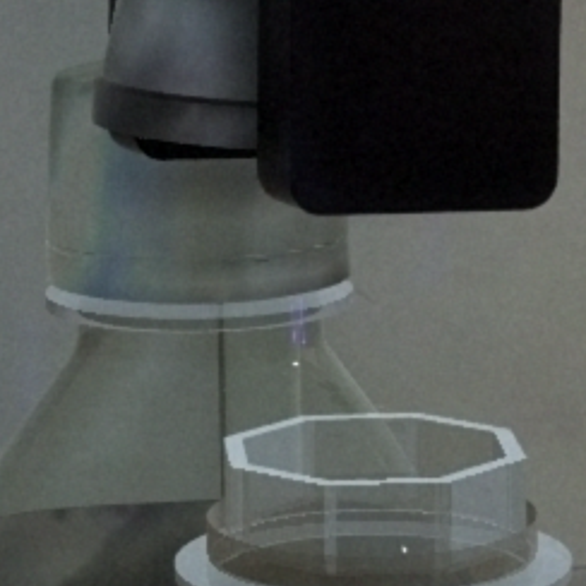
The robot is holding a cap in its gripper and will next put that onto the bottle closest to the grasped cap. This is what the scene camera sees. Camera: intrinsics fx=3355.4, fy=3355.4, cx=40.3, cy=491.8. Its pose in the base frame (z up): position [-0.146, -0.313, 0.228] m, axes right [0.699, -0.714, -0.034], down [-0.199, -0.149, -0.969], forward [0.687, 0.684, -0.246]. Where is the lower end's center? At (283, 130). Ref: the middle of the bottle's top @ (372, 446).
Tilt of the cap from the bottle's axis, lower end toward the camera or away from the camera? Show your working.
If it were straight, the cap would be seen about 82° from end-on
It's seen about 84° from end-on
Its rear end leans 84 - 82 = 2° away from the camera, so its lower end points toward the camera
Answer: Toward
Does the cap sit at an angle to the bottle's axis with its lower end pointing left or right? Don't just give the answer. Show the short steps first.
Lower end at (283, 130)
10 mm back along its center line: (289, 0)
If it were straight, that would be at (281, 1)
The difference has a component of 8.6 px right
At about 13.0 px/mm, that's 8.6 / 13.0 = 0.7 mm
Its rear end leans asin(0.7 / 10) = 4° that way, so its lower end points left
Answer: Left
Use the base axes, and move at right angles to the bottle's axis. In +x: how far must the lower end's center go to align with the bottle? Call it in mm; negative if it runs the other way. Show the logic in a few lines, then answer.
Move right ≈ 6.7 mm, along [0.64, -0.77, 0.00]
Move away from the camera ≈ -2.3 mm, along [0.77, 0.64, 0.00]
x: 6.7 × 0.64 + -2.3 × 0.77 = 2.5 mm
Answer: 2.5
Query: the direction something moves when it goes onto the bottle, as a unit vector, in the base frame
[0.00, 0.00, -1.00]
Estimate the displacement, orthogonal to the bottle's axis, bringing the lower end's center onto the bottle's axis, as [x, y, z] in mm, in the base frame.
[2.5, -6.6, 0.0]
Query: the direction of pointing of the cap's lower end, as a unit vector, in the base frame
[-0.07, 0.03, -1.00]
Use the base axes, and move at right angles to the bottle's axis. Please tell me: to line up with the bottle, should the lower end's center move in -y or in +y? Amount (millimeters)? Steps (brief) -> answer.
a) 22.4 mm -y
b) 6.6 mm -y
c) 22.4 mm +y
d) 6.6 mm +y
Move right ≈ 6.7 mm, along [0.64, -0.77, 0.00]
Move away from the camera ≈ -2.3 mm, along [0.77, 0.64, 0.00]
y: 6.7 × -0.77 + -2.3 × 0.64 = -6.6 mm
Answer: b
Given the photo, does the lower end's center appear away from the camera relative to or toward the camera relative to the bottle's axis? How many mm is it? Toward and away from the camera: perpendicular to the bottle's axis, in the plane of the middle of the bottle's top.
Away, 2.3 mm
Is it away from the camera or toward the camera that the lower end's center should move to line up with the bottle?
Toward
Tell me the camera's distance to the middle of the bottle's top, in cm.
26.6 cm
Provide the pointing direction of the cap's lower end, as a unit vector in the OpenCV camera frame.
[-0.04, 0.98, 0.22]
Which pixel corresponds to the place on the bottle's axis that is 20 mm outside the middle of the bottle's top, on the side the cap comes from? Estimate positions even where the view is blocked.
(370, 195)
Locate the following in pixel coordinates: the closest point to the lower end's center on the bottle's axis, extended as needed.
(369, 132)
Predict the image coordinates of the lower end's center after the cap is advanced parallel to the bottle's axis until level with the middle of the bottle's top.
(288, 441)
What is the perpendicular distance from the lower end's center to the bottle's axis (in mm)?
7.0 mm
